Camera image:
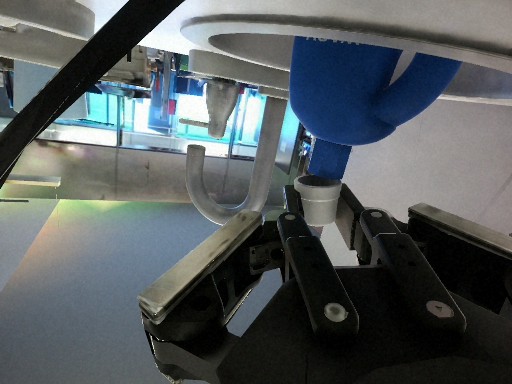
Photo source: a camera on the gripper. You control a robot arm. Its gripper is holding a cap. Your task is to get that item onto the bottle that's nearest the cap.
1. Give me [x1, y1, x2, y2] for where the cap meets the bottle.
[260, 130, 360, 230]
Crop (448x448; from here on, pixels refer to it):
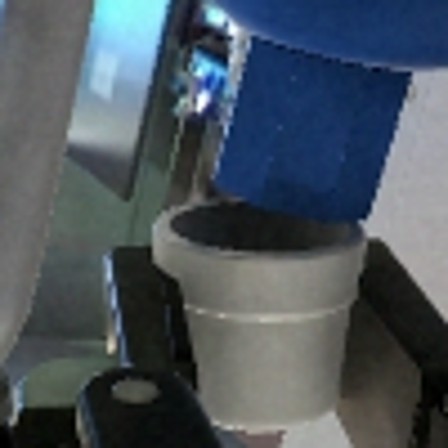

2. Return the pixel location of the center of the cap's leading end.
(258, 225)

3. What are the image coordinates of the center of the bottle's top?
(289, 196)

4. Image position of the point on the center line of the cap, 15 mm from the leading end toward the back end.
(252, 340)

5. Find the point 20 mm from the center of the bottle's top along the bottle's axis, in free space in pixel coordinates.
(249, 343)

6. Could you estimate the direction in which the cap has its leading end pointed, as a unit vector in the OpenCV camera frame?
[-0.02, -0.95, -0.32]

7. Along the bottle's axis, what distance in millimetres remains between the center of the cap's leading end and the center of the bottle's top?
3.7 mm

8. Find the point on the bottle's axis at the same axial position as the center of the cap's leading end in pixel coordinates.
(281, 224)

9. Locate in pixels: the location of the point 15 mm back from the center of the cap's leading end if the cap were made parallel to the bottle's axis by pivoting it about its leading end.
(228, 337)

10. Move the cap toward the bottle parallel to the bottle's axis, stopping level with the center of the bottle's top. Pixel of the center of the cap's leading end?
(266, 196)

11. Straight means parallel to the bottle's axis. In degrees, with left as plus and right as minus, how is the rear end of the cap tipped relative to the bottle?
-11.2°

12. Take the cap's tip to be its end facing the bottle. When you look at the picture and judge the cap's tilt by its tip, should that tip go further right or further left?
The tip should go further right.

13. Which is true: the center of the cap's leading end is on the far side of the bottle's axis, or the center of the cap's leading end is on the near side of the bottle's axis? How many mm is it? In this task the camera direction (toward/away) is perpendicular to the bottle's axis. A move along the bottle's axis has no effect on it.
Hard to tell from this view: probably between 7.0 mm to the near side and 4.0 mm to the far side. A closer look or another angle would help.

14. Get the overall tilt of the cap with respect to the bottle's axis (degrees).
11.5
